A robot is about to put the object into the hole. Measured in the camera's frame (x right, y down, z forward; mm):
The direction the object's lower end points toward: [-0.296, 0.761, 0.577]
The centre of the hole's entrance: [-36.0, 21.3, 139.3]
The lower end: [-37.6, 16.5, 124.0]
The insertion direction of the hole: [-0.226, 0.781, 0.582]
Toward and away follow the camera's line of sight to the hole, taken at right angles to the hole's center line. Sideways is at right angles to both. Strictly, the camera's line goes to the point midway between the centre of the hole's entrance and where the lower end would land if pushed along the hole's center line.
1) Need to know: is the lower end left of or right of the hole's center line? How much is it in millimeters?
5.9 mm left
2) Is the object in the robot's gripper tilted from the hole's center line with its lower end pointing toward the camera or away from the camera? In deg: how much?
1.1 degrees away
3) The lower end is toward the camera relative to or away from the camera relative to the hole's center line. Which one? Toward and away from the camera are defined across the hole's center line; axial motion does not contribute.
Toward
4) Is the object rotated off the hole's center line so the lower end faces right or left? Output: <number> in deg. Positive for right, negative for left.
-4.0
